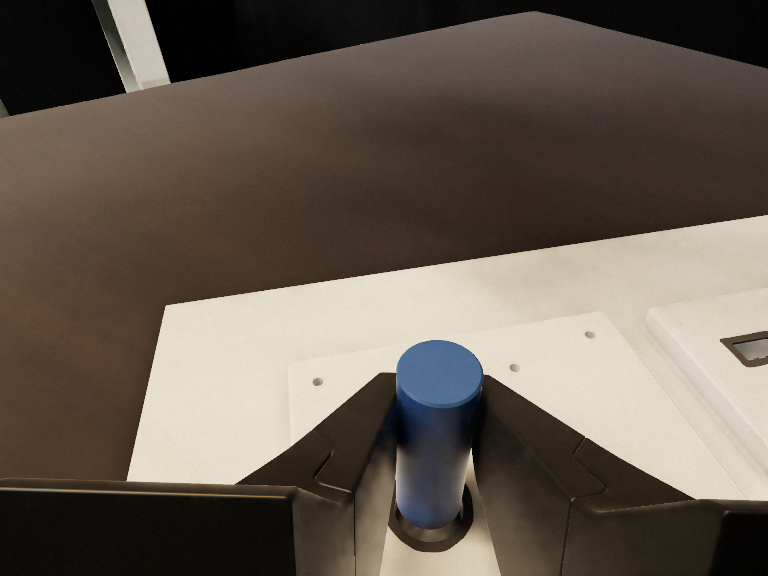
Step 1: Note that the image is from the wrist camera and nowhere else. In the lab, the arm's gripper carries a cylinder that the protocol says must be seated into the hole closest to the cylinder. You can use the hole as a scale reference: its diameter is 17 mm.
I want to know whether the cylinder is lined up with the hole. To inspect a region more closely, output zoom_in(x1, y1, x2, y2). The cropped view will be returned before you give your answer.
zoom_in(300, 286, 590, 576)
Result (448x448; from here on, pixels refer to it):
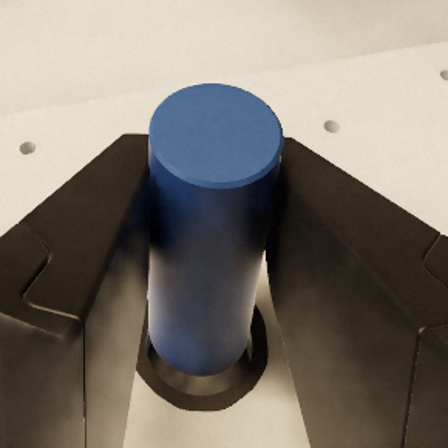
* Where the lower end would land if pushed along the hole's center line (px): [198, 330]
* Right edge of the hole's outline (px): [253, 344]
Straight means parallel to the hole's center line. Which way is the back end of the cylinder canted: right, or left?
It's canted right.
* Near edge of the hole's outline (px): [197, 396]
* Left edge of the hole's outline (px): [145, 335]
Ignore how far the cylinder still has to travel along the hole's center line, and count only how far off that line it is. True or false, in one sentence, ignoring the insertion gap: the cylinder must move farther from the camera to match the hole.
False, it must not move farther from the camera.
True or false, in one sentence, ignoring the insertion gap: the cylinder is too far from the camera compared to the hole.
True, it is too far from the camera.
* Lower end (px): [198, 326]
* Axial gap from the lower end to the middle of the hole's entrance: 1.1 mm
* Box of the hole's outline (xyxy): [145, 290, 252, 395]
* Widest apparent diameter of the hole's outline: 109 px
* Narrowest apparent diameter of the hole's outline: 103 px
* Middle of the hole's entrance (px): [198, 340]
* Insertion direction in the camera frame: [0.04, 0.76, 0.65]
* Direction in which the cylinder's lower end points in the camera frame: [0.02, 0.76, 0.66]
